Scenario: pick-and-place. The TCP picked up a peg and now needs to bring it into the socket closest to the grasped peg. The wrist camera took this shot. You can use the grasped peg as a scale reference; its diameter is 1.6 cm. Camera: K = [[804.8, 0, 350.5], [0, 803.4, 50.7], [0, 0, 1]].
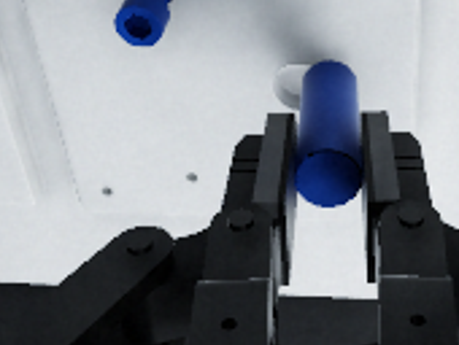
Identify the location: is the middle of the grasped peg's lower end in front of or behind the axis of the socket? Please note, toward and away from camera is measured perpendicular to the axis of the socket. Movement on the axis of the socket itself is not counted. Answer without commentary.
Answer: in front
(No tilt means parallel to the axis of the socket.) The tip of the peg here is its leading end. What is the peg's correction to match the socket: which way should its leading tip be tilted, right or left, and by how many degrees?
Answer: Right, 3 degrees
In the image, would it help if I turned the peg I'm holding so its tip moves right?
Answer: Yes
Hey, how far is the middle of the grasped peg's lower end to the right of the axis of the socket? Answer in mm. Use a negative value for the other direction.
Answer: 7.8
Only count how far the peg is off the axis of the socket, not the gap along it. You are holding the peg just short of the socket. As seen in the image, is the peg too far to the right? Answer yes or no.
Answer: Yes
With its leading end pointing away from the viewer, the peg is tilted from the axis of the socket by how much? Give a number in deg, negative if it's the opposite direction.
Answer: 11
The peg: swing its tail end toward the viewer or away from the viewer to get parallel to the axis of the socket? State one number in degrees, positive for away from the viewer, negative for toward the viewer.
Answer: 11
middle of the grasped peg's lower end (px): [329, 84]
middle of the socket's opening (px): [301, 88]
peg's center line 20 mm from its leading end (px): [329, 118]
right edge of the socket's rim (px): [330, 93]
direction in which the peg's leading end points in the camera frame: [-0.02, -0.41, 0.91]
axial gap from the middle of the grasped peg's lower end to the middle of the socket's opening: 3.3 mm
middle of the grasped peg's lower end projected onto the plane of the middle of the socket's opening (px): [330, 78]
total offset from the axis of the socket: 9.5 mm
